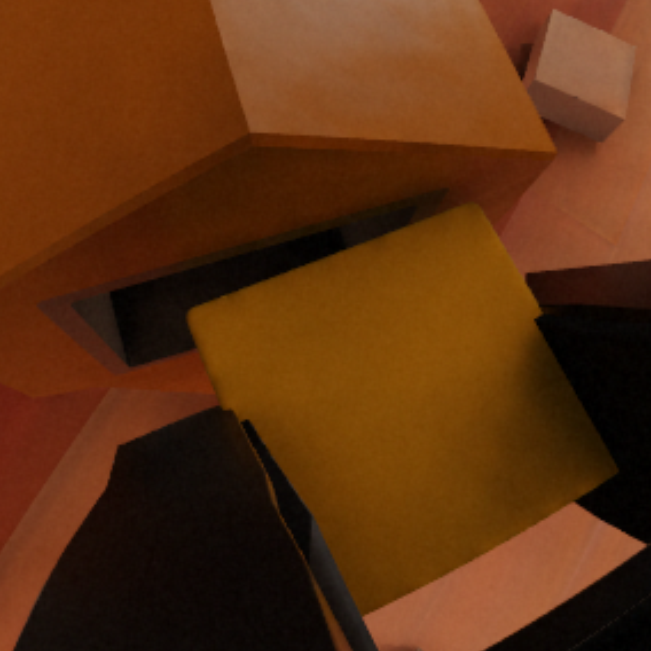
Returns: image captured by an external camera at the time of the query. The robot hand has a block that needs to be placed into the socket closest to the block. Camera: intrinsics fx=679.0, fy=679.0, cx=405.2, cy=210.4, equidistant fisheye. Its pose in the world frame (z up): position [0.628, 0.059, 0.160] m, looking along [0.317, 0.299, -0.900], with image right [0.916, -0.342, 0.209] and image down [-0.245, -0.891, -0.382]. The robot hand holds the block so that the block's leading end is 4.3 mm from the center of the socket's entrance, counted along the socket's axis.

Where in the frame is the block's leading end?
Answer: [328, 307]

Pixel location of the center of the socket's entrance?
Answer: [248, 300]

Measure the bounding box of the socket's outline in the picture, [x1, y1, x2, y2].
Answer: [68, 203, 420, 368]

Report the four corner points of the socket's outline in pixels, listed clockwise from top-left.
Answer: [68, 303], [420, 203], [363, 297], [129, 368]

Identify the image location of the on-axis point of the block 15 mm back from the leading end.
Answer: [390, 431]

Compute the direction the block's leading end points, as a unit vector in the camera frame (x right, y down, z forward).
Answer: [-0.45, -0.81, 0.37]

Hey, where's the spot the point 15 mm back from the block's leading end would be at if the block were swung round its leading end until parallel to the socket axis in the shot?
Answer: [377, 438]

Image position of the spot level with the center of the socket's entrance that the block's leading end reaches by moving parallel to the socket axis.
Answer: [315, 271]

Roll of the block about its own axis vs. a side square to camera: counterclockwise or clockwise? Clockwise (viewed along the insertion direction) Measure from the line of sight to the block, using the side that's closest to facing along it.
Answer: clockwise

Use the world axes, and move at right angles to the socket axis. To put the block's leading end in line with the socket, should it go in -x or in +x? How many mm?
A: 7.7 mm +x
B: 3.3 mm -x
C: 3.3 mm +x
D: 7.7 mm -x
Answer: D

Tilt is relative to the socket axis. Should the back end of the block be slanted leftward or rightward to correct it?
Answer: It should be slanted leftward.

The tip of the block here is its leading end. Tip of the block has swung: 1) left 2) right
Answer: 1

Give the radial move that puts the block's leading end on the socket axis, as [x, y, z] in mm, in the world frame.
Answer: [-7.7, -0.2, -4.0]

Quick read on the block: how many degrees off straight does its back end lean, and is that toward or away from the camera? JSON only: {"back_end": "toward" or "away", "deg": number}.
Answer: {"back_end": "toward", "deg": 6}

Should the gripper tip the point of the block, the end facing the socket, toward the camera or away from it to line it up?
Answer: Toward the camera

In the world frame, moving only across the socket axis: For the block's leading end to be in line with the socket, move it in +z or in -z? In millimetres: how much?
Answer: 4.0 mm -z

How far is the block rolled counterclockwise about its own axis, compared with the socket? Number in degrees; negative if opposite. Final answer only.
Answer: 0

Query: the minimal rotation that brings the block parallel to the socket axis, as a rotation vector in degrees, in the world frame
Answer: [7, 0, -5]
